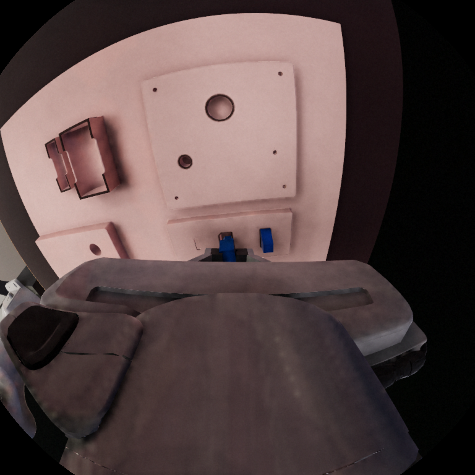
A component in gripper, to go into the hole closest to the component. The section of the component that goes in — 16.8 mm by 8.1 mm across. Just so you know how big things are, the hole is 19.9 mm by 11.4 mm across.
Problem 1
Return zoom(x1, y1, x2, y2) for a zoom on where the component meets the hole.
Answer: zoom(180, 200, 280, 300)
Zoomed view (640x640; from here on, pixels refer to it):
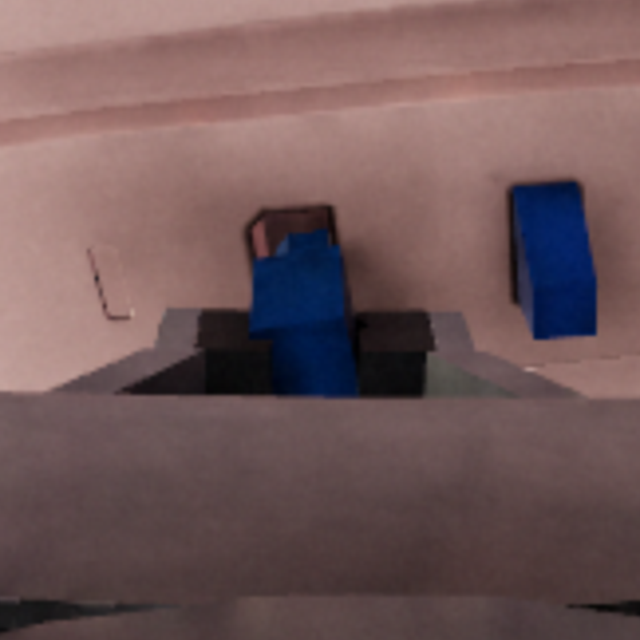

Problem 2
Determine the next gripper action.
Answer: Tilt the component's back end 6 degrees farther from the camera, pivoting on its leading end. Roll it 3 degrees clockwise, as seen from its back end. Shift the component 2.2 mm left. Then guide it straight in.

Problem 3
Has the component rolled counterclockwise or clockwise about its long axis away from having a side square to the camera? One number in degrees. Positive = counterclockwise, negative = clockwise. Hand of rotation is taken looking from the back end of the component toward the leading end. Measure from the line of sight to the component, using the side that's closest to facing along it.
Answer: +10

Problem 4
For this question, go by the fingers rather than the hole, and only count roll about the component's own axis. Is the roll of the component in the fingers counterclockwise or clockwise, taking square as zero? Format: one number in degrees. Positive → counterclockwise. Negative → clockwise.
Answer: +11
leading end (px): (311, 281)
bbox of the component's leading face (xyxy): [276, 228, 347, 329]
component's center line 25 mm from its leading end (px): (313, 383)
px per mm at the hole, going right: 6.7
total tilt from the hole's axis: 6 degrees
